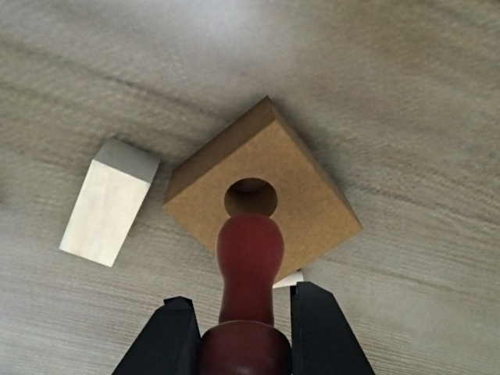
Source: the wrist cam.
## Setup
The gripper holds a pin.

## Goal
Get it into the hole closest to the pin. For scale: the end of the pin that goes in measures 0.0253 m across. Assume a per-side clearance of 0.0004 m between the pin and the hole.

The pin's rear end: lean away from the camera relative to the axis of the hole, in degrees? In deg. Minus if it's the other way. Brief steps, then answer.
Leading end at (250, 233)
50 mm back along its center line: (243, 369)
If it were straight, that would be at (260, 347)
The difference has a component of 25.3 px away from the camera
At about 2.39 px/mm, that's 25.3 / 2.39 = 10.6 mm
Its rear end leans asin(10.6 / 50) = 12° that way, so its leading end points towards the camera
So: 12
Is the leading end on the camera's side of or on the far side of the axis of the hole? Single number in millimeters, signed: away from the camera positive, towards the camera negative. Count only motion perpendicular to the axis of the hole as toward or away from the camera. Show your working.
Leading end at (250, 233), hole at (250, 201)
Gap along the axis ≈ 38.3 mm
Pushed straight in, it lands at (246, 184)
Its miss has a component of 17.0 px towards the camera
Scale that way ≈ 1.81 px/mm
Offset = 17.0 / 1.81 = 9.4 mm
So: -9.4
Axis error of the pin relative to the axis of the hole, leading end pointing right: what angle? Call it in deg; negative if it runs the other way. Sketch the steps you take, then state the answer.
Leading end at (250, 233)
50 mm back along its center line: (243, 369)
If it were straight, that would be at (260, 347)
The difference has a component of 19.5 px left
At about 3.72 px/mm, that's 19.5 / 3.72 = 5.2 mm
Its rear end leans asin(5.2 / 50) = 6° that way, so its leading end points right
So: 6
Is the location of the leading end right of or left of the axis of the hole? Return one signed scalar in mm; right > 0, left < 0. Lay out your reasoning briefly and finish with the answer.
Leading end at (250, 233), hole at (250, 201)
Gap along the axis ≈ 38.3 mm
Pushed straight in, it lands at (246, 184)
Its miss has a component of 2.8 px left
Scale that way ≈ 2.09 px/mm
Offset = 2.8 / 2.09 = 1.3 mm
So: -1.3
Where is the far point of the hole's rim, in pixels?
(253, 223)
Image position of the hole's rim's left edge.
(224, 204)
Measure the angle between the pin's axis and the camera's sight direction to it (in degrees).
49
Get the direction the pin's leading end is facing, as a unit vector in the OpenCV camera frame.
[0.04, -0.67, 0.75]
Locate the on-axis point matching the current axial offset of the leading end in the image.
(256, 252)
